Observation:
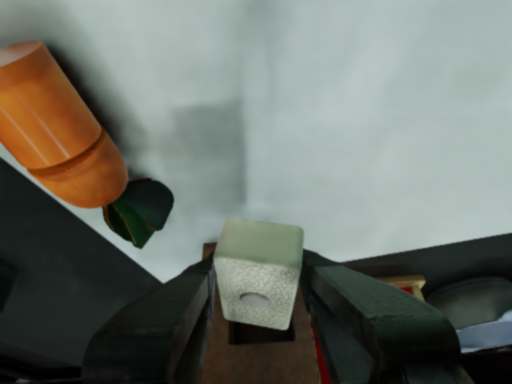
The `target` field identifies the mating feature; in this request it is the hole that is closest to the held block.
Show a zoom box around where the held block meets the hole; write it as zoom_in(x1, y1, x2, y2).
zoom_in(200, 204, 380, 384)
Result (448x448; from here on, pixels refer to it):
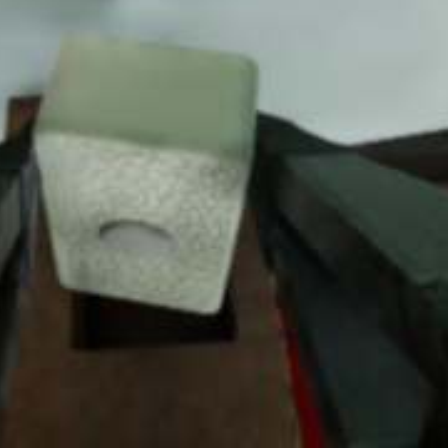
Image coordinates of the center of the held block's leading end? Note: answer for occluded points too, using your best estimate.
[146, 256]
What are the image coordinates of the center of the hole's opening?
[151, 290]
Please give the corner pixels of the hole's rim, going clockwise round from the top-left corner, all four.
[72, 245], [226, 234], [239, 340], [70, 351]
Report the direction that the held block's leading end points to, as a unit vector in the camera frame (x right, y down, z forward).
[0.02, 0.70, 0.72]
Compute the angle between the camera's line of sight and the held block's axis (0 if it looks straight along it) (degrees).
23°
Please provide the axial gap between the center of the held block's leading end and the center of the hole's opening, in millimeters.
25.1 mm
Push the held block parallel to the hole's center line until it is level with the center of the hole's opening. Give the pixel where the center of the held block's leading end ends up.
[152, 289]
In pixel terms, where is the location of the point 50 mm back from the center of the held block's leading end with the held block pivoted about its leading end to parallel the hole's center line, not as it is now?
[128, 165]
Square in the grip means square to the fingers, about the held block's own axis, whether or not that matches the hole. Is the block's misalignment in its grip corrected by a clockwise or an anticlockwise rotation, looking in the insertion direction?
Anticlockwise
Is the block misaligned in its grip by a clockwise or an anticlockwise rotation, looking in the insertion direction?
Clockwise
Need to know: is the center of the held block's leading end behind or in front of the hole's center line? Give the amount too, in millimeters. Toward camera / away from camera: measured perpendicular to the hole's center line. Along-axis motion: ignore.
behind, 0.3 mm
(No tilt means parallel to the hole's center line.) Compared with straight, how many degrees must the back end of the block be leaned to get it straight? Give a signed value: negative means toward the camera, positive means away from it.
-2°
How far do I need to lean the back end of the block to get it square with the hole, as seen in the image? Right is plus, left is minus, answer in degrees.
-4°
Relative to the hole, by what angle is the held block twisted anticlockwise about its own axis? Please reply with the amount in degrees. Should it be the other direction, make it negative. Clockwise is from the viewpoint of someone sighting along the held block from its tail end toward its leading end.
-13
